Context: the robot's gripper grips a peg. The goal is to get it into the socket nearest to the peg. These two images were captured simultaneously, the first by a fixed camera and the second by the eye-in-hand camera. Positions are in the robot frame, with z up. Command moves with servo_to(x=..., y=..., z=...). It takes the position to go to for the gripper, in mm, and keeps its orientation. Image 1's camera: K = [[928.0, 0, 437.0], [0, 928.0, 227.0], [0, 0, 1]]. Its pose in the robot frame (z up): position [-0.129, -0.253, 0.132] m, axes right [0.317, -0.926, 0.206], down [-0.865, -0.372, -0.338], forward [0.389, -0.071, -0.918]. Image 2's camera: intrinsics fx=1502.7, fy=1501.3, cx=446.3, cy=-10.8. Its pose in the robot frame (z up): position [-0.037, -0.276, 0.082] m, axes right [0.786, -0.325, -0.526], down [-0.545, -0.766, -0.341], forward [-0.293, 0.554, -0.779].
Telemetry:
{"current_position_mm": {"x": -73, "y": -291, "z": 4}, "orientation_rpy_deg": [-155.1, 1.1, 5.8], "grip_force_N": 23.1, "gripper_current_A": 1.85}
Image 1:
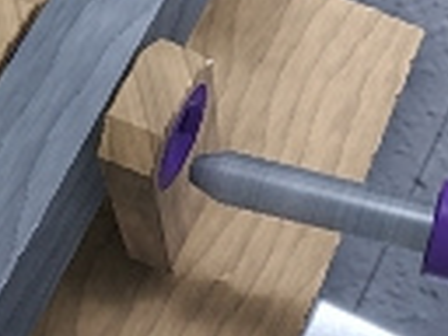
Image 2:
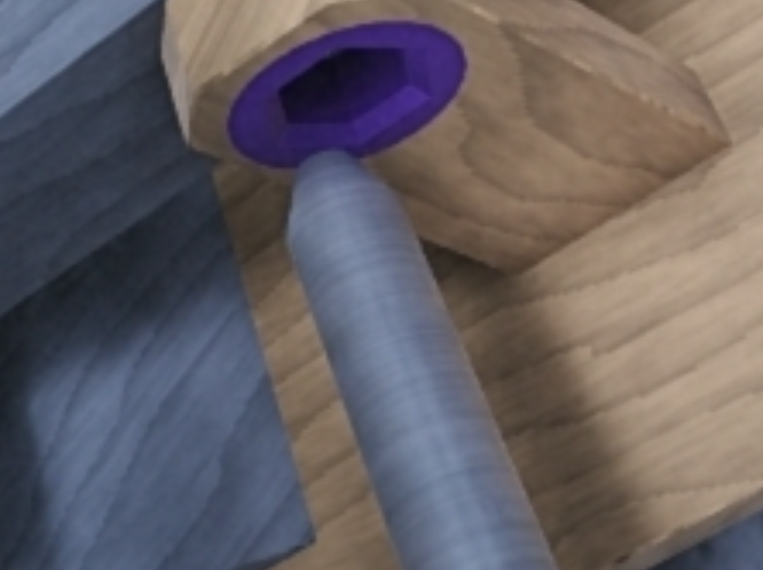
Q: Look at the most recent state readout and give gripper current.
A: 1.85 A
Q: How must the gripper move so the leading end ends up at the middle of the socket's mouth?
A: servo_to(x=-69, y=-288, z=4)
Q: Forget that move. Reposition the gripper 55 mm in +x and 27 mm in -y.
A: servo_to(x=-18, y=-318, z=4)
